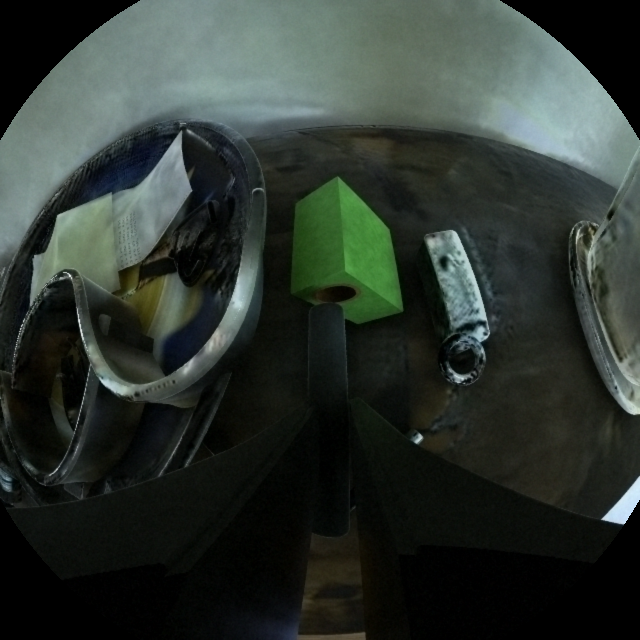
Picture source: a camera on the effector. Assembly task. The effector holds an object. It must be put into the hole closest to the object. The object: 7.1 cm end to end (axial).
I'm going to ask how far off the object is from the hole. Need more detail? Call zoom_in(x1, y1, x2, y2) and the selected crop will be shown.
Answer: zoom_in(220, 260, 420, 460)
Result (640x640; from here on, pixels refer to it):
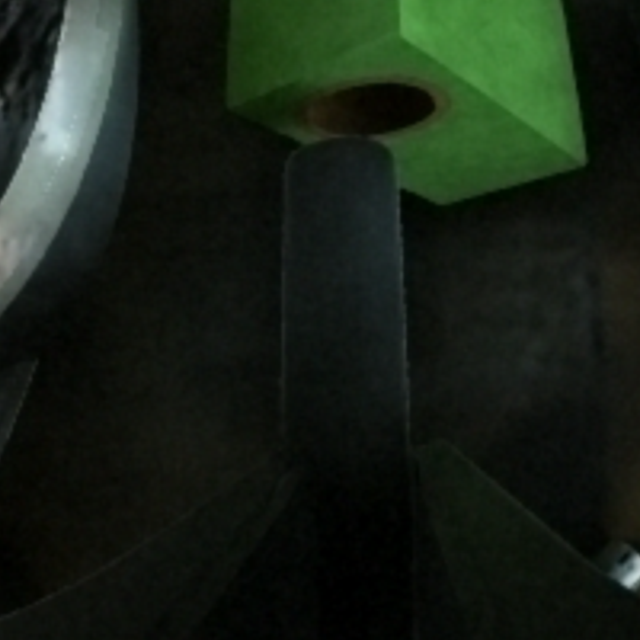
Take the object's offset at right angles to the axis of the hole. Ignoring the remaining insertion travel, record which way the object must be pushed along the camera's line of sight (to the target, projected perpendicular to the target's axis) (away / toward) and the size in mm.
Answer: Away, 3.2 mm
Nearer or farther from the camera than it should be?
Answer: nearer
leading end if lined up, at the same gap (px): (373, 161)
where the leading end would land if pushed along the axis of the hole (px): (339, 98)
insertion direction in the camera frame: [-0.01, -0.94, 0.35]
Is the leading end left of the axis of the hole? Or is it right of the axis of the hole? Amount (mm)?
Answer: left, 3.3 mm
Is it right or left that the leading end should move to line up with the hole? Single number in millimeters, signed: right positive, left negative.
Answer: 3.3
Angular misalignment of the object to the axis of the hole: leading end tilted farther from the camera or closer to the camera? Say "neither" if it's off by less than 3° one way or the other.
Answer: neither
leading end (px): (340, 150)
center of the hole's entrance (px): (371, 111)
